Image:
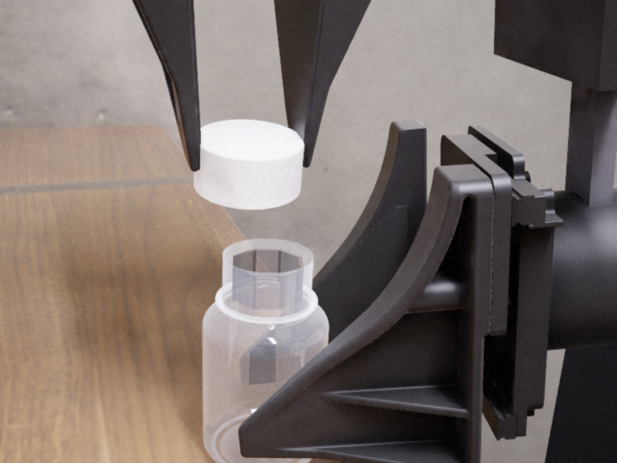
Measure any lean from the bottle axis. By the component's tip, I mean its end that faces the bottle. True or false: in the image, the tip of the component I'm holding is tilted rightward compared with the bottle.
False

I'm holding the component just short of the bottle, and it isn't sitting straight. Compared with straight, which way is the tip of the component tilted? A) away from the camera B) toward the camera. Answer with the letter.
A

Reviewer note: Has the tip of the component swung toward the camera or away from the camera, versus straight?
The tip has swung 8° away from the camera.

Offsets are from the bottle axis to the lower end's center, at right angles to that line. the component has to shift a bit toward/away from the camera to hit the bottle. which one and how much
toward, 7.3 mm

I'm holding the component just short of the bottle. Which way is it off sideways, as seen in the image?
Left.
